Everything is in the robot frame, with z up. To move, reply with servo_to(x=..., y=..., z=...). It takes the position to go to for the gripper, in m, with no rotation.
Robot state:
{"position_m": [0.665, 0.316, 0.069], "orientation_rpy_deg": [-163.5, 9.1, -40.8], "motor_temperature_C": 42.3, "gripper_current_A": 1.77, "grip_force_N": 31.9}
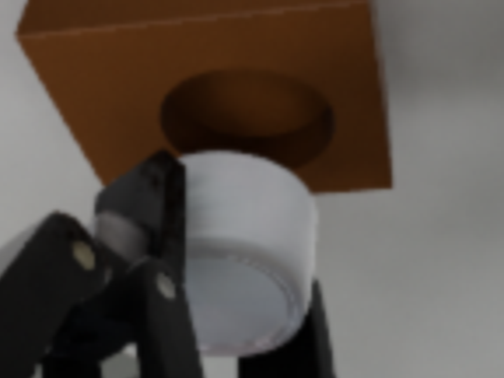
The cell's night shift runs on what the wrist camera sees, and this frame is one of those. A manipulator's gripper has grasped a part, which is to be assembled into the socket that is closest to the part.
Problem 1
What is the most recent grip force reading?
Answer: 31.9 N
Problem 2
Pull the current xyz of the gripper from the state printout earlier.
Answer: [0.665, 0.316, 0.069]
